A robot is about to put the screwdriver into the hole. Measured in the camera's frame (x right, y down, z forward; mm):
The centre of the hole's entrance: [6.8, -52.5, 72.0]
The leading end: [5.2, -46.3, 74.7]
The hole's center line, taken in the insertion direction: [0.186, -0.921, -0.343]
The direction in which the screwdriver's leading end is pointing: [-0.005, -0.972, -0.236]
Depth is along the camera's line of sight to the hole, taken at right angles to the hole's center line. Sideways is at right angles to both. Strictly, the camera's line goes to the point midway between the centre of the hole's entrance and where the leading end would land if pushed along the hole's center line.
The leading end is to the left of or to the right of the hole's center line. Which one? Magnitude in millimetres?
Left, 0.3 mm

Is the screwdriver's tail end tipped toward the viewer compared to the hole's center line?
Yes

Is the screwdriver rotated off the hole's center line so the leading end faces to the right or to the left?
Left
